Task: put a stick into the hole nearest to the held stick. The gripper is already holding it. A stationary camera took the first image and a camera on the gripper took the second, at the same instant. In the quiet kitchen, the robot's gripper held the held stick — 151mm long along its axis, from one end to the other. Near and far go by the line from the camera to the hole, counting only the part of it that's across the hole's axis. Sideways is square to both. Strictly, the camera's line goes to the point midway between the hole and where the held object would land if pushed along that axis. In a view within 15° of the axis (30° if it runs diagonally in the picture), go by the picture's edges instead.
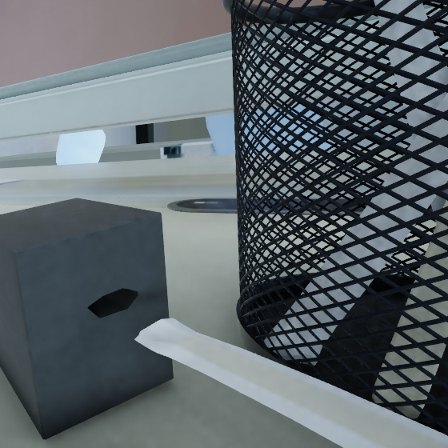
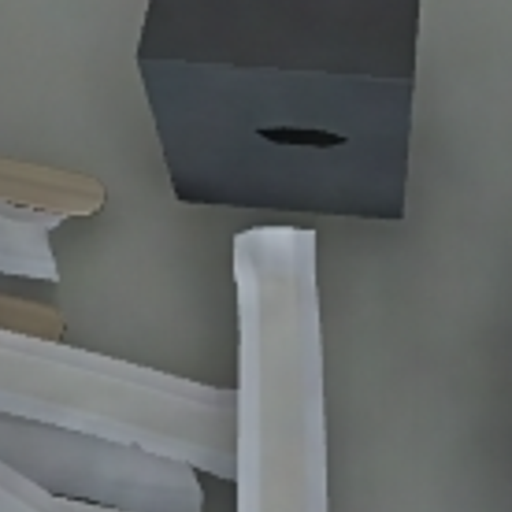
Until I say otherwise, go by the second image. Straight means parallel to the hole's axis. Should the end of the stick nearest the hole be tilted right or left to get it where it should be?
right
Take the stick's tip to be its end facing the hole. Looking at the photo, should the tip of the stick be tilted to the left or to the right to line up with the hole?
To the right.
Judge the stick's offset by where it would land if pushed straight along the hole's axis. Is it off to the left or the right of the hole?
left
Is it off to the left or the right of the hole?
left
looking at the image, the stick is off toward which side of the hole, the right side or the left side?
the left side
